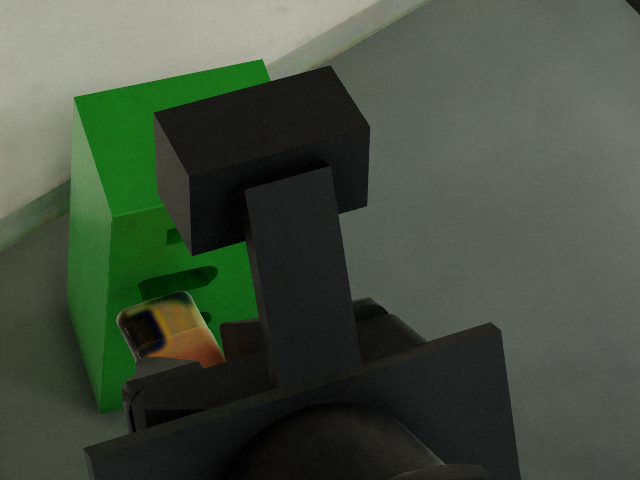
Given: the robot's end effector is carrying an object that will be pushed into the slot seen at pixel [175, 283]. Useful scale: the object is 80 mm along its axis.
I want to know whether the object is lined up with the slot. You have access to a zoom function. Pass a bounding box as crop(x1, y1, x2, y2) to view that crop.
crop(30, 160, 310, 440)
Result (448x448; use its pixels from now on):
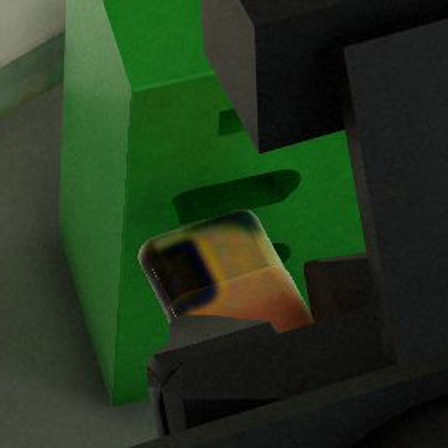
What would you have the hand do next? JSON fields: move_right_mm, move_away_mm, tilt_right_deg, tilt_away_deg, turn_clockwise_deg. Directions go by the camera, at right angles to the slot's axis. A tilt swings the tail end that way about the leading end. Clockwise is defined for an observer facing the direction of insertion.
{"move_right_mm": 8.4, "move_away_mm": 3.6, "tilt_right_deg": -8, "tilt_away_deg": 9, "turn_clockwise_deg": 0}
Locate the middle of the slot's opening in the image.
[233, 196]
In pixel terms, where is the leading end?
[196, 237]
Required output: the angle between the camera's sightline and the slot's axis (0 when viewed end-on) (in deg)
62°
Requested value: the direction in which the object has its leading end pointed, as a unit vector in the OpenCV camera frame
[-0.41, -0.70, 0.59]
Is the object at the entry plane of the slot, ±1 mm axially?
no
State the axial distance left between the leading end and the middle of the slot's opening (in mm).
7 mm
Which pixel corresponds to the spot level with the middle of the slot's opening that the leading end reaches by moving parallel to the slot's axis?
[184, 202]
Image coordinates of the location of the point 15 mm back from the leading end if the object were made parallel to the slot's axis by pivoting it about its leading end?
[220, 310]
